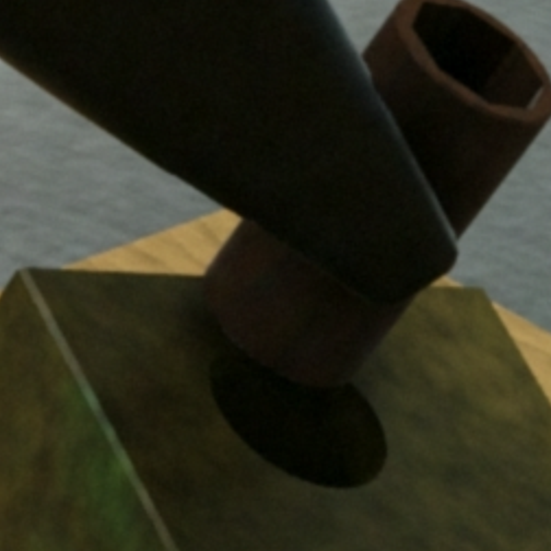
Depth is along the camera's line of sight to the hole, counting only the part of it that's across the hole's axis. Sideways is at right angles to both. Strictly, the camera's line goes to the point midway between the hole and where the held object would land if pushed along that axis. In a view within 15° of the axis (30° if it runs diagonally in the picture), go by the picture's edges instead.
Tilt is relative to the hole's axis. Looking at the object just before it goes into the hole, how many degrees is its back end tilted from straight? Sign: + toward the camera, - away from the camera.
-4°

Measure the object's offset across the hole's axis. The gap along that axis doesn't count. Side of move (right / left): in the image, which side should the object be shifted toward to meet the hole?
Right

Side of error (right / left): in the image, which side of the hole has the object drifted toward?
Left

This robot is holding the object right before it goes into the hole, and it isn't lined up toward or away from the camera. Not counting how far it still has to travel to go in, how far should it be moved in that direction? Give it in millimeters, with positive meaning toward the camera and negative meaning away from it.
+5.5 mm

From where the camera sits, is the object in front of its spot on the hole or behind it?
behind
